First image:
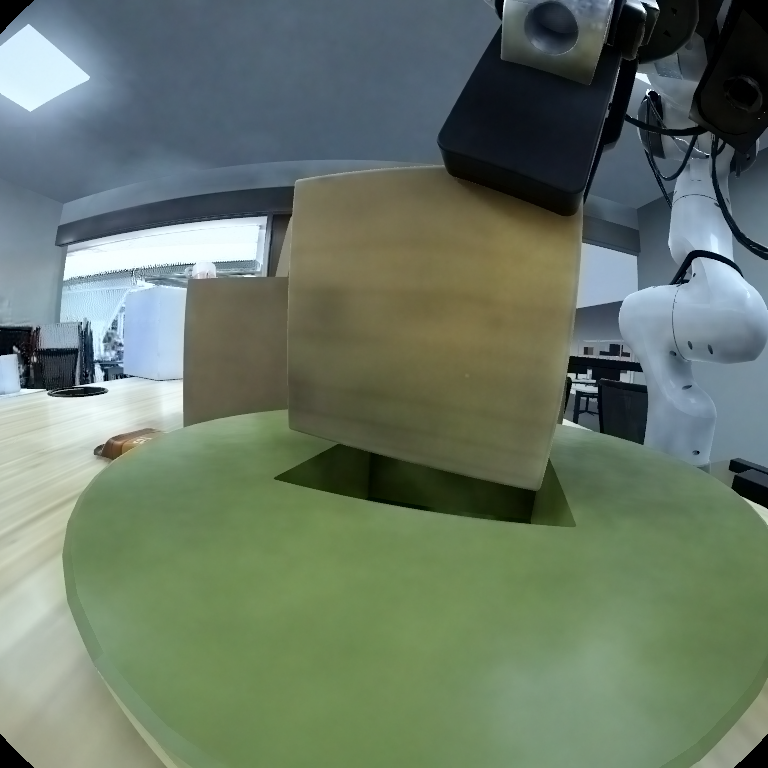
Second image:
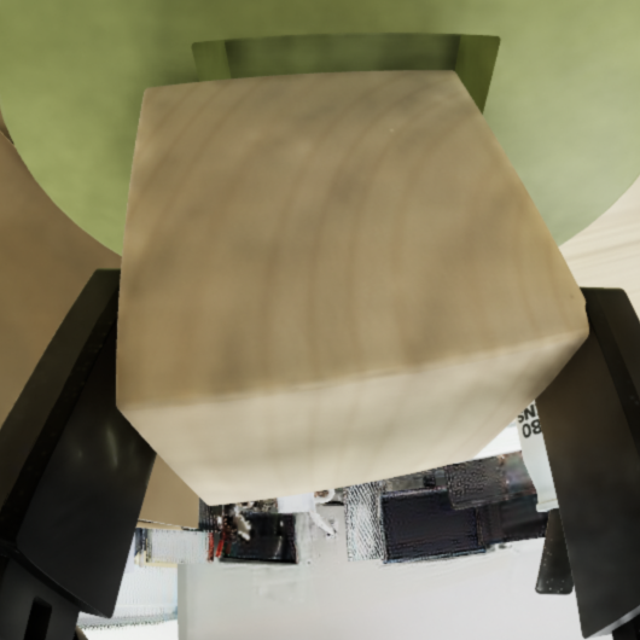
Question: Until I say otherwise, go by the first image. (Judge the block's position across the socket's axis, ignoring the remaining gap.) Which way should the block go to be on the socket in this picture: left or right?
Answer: right

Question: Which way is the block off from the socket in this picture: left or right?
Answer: left

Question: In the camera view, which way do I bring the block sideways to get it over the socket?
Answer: To the right

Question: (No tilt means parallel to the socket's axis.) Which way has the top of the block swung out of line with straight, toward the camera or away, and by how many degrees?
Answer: Toward the camera, 9.6°

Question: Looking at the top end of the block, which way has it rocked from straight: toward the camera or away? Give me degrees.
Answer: Toward the camera, 9.6°

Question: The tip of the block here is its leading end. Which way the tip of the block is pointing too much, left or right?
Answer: It points too much to the left.

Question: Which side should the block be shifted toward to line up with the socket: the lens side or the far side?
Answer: the lens side

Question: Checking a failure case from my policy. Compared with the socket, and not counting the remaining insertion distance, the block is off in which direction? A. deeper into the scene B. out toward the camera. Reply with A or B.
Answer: A

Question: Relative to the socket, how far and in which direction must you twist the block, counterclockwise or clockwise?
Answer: Twist it 5.3° counterclockwise.

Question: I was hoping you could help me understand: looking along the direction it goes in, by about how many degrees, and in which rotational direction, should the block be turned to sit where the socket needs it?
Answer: 5.3° counterclockwise

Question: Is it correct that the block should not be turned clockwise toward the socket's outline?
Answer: Yes
